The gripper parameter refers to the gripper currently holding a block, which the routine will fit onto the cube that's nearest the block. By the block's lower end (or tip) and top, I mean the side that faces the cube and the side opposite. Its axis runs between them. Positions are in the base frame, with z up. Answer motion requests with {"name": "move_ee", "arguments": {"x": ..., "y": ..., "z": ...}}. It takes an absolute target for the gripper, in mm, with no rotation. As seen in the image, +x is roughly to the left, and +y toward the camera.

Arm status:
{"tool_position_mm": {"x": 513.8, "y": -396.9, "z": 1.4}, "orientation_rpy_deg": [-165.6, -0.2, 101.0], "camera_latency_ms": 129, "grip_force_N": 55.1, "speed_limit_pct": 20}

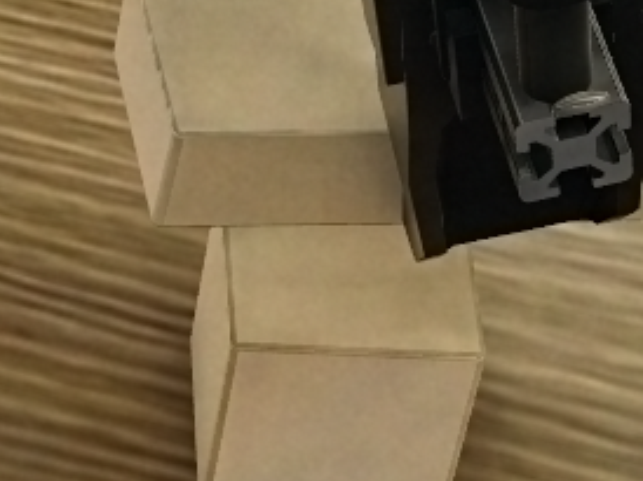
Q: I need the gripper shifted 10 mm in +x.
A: {"name": "move_ee", "arguments": {"x": 523.8, "y": -396.9, "z": 1.4}}
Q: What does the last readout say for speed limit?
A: 20%
